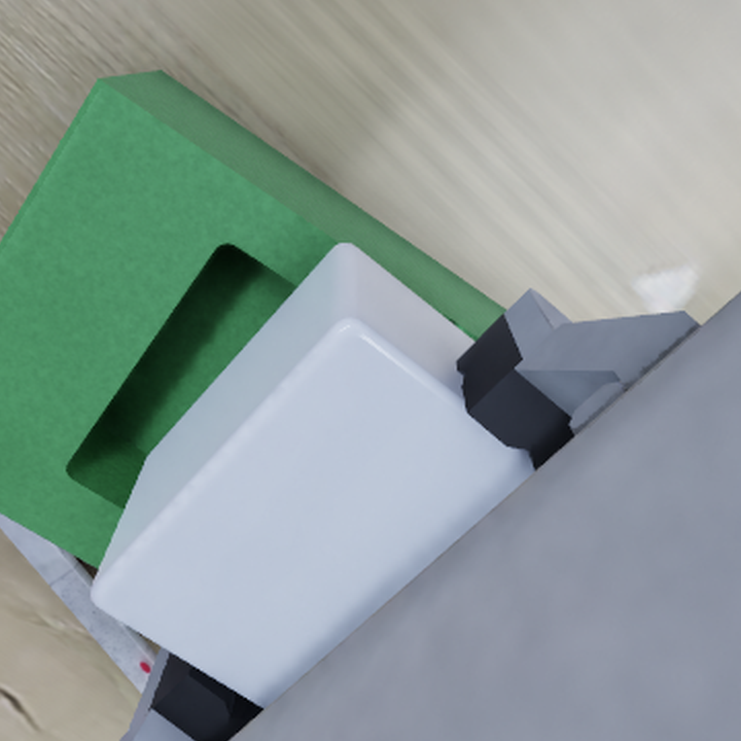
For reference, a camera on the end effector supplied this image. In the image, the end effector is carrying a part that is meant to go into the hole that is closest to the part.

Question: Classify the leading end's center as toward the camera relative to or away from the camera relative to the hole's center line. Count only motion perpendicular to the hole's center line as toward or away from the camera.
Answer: toward

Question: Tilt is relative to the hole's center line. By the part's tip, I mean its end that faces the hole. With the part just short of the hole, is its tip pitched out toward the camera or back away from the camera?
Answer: Out toward the camera

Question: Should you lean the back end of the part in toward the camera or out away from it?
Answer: toward

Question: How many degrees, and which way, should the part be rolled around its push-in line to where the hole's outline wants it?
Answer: 5° counterclockwise.

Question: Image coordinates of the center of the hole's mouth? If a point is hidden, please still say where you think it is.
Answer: [268, 443]

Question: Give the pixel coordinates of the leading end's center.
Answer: [361, 446]

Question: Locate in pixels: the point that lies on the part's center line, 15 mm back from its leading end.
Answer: [365, 506]

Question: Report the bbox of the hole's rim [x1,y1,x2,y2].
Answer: [60, 237, 485, 617]

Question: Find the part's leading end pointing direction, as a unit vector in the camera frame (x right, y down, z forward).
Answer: [0.01, -0.30, 0.95]

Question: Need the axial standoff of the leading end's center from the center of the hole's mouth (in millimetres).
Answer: 6

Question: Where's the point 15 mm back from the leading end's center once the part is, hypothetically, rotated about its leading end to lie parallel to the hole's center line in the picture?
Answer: [364, 503]

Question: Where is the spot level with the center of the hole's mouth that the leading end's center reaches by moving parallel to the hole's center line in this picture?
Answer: [360, 427]
